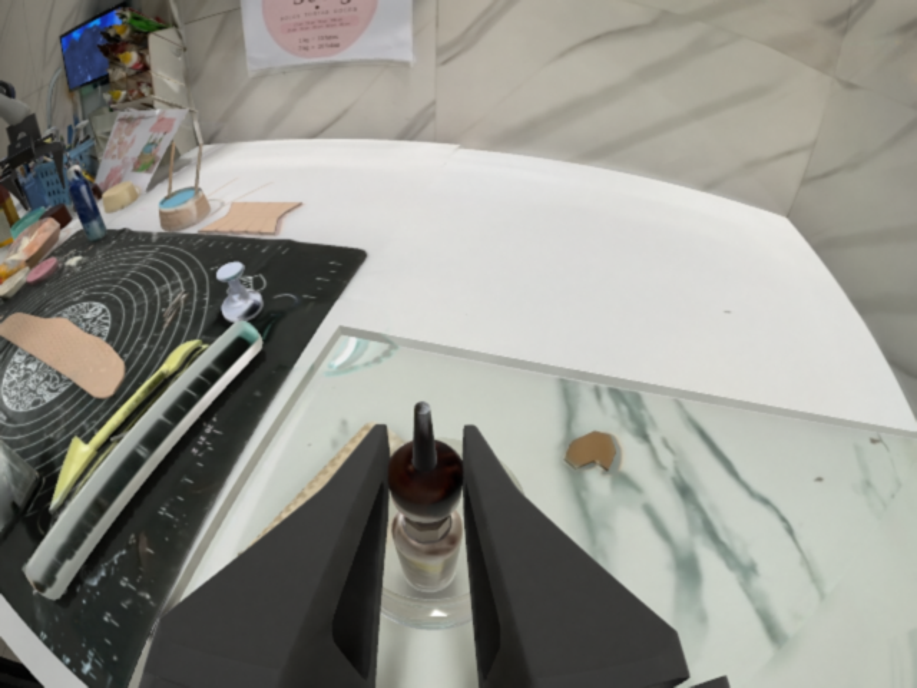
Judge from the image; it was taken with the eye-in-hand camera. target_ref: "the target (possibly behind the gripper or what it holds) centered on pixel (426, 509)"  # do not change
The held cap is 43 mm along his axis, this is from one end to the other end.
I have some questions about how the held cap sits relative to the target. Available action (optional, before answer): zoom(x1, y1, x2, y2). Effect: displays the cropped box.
zoom(300, 340, 560, 600)
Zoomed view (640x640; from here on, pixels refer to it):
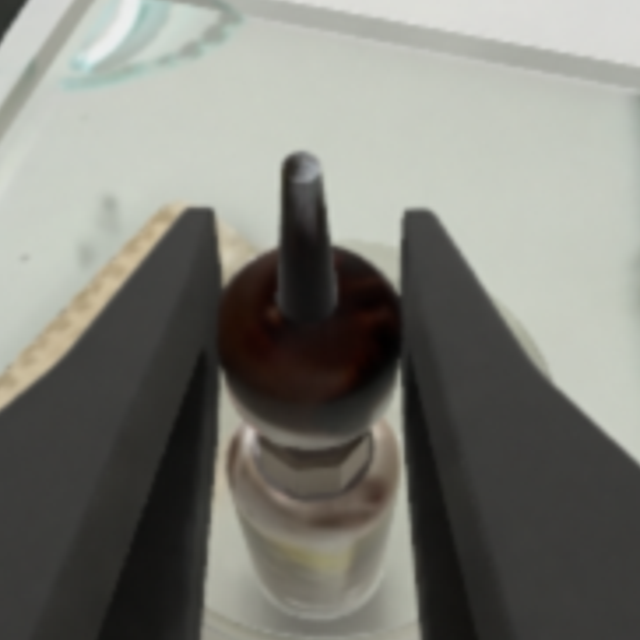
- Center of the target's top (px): (311, 417)
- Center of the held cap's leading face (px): (311, 374)
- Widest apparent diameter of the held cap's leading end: 173 px
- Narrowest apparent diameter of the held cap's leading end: 152 px
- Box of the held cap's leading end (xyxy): [225, 300, 398, 453]
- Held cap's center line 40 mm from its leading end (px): (301, 181)
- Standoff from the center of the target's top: 17 mm
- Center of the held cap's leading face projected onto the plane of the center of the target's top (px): (315, 428)
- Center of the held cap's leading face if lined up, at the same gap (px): (307, 362)

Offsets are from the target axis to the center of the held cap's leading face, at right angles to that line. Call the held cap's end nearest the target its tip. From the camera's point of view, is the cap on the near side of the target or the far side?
The near side.

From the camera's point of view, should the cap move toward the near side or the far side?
Toward the far side.

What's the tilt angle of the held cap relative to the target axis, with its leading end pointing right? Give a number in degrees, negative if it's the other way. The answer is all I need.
-0.1
